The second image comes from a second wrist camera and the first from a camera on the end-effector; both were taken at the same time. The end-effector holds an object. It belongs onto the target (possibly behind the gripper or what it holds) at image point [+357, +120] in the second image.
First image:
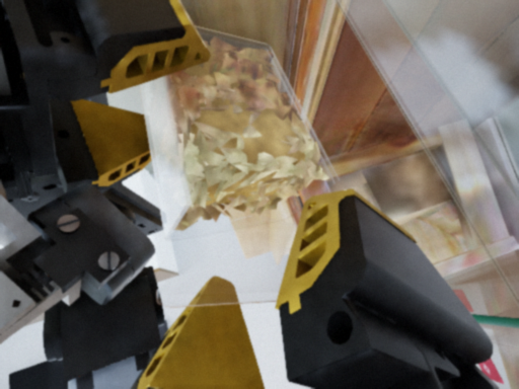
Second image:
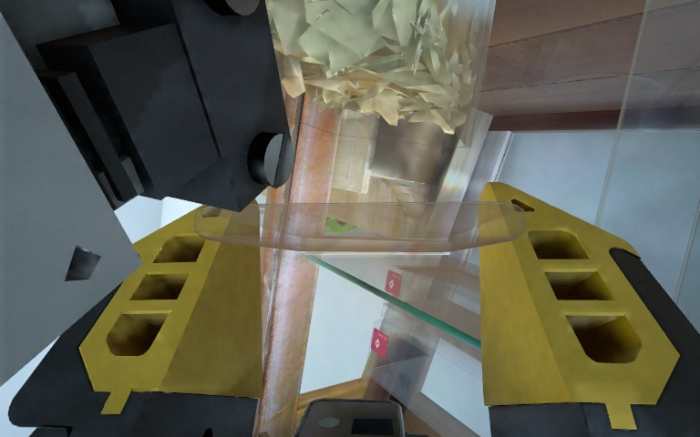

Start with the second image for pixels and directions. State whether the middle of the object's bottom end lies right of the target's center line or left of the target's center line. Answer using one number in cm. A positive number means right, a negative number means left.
0.79
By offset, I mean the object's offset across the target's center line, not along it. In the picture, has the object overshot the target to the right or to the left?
It has overshot to the right.
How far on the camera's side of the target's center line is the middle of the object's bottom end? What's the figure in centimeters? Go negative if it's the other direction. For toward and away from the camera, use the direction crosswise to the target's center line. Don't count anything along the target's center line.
1.21
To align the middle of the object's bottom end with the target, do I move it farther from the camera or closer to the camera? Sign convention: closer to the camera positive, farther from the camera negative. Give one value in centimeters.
-1.21
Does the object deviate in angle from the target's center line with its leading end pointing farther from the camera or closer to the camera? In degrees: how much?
12.8° farther
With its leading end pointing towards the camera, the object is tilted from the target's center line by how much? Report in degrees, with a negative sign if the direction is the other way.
-12.8
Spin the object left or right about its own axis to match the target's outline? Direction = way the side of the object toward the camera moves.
Left
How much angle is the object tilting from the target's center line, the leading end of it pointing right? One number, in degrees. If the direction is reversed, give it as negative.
-8.7
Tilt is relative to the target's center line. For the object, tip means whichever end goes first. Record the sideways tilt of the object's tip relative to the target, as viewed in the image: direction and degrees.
Left, 8.7°
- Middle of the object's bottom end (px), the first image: [272, 265]
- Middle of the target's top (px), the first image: [254, 210]
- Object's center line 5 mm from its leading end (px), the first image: [275, 274]
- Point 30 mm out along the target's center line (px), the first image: [271, 261]
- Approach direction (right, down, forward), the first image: [-0.31, -0.89, 0.32]
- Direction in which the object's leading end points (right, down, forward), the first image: [-0.29, -0.77, 0.56]
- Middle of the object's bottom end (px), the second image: [365, 227]
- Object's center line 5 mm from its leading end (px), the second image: [365, 243]
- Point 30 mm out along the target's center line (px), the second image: [343, 209]
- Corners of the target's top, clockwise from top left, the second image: [166, 70], [422, 79], [474, 150], [333, 135]
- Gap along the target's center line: 3.32 cm
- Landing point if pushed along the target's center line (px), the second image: [383, 117]
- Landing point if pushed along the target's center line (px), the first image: [251, 203]
